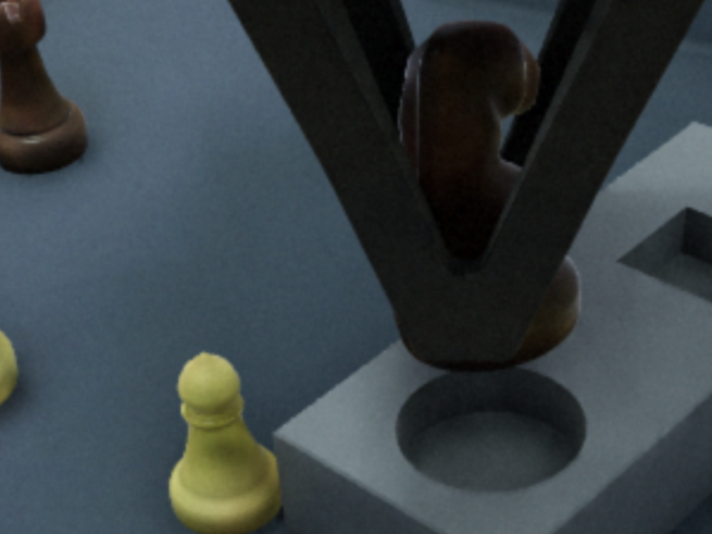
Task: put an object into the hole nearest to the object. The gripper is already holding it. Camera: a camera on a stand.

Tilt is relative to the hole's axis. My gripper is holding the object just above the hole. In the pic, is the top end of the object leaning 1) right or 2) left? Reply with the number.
2
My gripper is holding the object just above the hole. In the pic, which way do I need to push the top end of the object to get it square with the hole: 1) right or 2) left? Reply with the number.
1
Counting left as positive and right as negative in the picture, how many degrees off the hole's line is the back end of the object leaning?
7°
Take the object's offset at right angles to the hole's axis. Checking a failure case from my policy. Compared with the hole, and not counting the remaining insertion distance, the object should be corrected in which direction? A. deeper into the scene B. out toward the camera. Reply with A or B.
B
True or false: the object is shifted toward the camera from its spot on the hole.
False
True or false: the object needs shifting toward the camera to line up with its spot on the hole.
True
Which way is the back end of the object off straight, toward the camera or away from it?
Away from the camera, by 5°.
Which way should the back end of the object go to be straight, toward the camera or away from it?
Toward the camera, by 5°.
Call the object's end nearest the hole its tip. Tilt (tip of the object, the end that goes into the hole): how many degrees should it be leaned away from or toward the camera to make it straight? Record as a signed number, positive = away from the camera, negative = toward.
5°
